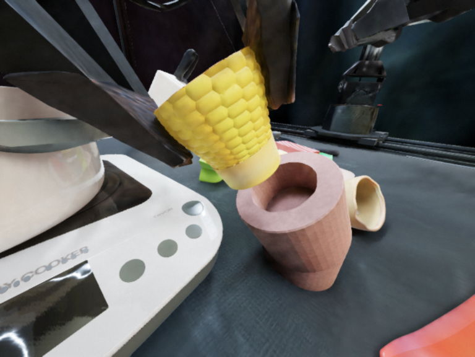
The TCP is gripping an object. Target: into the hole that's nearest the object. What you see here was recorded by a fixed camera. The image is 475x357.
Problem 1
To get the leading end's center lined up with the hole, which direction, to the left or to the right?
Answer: Right

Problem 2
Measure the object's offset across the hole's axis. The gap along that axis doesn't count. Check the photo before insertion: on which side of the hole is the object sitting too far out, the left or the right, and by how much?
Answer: The left, 8.6 mm

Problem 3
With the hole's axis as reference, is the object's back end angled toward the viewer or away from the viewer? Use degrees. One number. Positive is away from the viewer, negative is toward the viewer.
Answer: 5

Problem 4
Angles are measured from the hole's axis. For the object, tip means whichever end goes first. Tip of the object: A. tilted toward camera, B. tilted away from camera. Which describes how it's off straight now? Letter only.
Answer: A
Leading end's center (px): (253, 170)
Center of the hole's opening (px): (281, 184)
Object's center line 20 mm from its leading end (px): (230, 131)
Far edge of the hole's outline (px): (271, 167)
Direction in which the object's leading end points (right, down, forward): [0.50, 0.74, 0.46]
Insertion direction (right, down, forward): [0.47, 0.70, 0.54]
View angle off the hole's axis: 48°
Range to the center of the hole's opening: 8.3 cm
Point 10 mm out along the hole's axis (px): (274, 169)

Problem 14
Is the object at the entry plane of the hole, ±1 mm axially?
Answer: No
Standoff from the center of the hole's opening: 15.9 mm
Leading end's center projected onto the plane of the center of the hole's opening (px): (266, 193)
